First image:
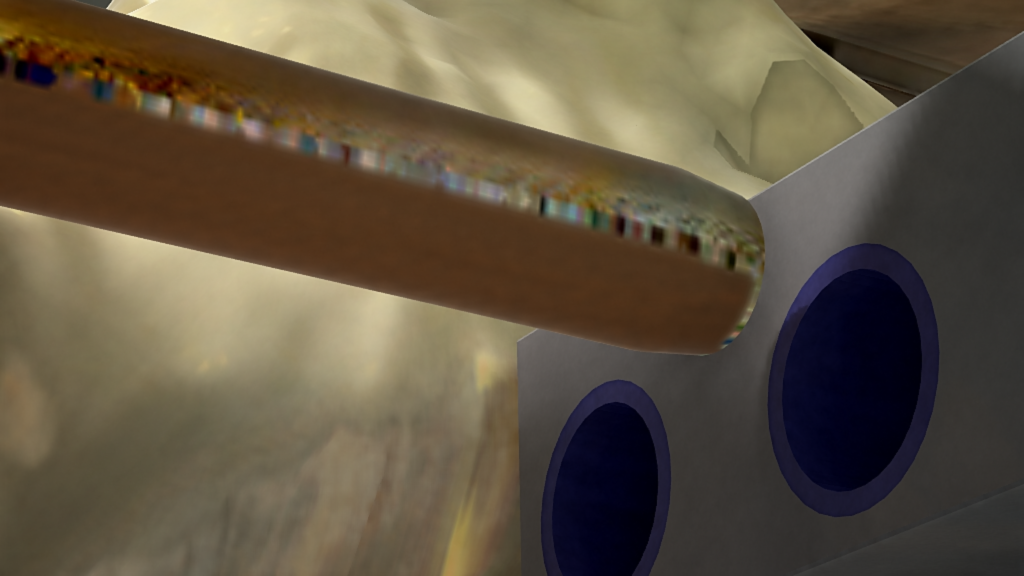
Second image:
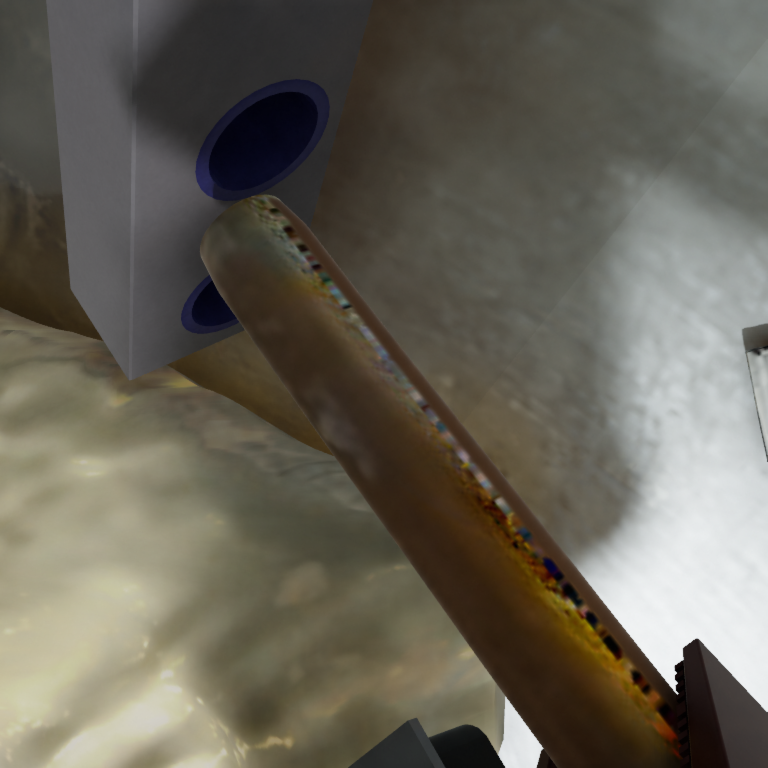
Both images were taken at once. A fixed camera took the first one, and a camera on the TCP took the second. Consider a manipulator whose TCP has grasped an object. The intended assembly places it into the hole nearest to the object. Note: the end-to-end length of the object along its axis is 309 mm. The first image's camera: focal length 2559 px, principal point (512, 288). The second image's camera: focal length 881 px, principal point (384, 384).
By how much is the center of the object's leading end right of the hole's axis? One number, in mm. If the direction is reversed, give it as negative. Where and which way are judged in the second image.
-18.0
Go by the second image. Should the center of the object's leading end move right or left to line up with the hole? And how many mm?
right, 18.0 mm
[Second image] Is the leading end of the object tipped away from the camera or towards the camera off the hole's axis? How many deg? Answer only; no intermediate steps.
away, 3°
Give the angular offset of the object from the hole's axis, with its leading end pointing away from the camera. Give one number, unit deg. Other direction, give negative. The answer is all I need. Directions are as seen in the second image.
3
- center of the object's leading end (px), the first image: (722, 277)
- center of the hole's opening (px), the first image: (849, 381)
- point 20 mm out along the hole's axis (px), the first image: (734, 359)
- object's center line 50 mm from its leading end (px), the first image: (430, 206)
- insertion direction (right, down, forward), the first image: [0.86, 0.17, 0.47]
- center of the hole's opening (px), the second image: (265, 143)
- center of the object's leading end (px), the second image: (239, 226)
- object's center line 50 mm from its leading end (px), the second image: (351, 373)
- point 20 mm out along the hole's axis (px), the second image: (307, 198)
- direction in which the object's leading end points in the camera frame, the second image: [-0.58, -0.75, 0.33]
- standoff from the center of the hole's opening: 15.5 mm
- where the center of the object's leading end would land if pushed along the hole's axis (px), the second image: (207, 183)
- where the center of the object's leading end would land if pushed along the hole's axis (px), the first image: (808, 295)
